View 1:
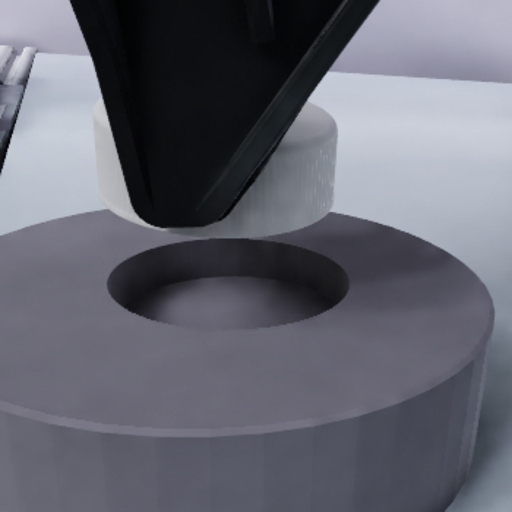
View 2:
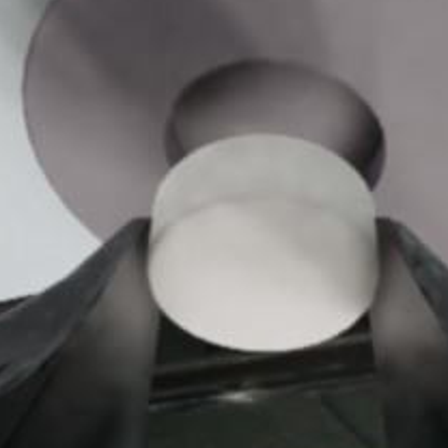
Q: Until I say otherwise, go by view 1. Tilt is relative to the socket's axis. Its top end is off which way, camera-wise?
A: Toward the camera.
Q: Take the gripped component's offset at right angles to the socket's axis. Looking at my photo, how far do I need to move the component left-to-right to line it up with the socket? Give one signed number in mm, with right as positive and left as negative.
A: +2.2 mm
